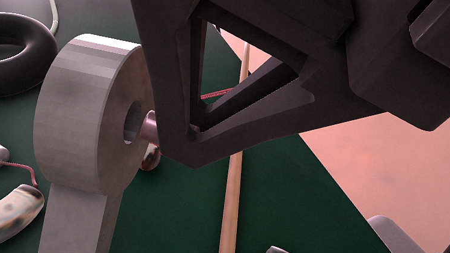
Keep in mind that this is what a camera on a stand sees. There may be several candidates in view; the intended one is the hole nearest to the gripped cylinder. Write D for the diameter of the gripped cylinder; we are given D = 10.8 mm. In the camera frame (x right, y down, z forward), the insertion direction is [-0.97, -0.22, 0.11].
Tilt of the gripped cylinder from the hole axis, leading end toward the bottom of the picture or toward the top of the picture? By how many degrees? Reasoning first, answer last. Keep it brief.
Leading end at [145, 124]
10 mm back along its center line: [172, 133]
If it were straight, that would be at [172, 130]
The difference has a component of 3.4 px toward the bottom of the picture
At about 2.84 px/mm, that's 3.4 / 2.84 = 1.2 mm
Its back end leans asin(1.2 / 10) = 7° that way, so its leading end points toward the top of the picture
Answer: 7° up
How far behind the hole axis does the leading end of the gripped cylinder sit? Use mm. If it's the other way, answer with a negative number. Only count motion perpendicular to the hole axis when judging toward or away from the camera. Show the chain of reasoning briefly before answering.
Leading end at [145, 124], hole at [132, 122]
Gap along the axis ≈ 3.3 mm
Pushed straight in, it lands at [136, 122]
Its miss has a component of 3.8 px away from the viewer
Scale that way ≈ 0.95 px/mm
Offset = 3.8 / 0.95 = 4.0 mm
Answer: 4.0
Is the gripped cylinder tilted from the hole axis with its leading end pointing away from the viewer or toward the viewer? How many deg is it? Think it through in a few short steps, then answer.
If it were straight, the gripped cylinder would be seen about 73° from end-on
It's seen about 79° from end-on
Its back end leans 79 - 73 = 6° away from the viewer, so its leading end points toward the viewer
Answer: 6° toward
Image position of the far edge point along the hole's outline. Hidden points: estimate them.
[139, 123]
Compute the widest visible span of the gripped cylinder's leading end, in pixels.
31
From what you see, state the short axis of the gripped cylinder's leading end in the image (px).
6
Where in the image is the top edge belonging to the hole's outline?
[138, 100]
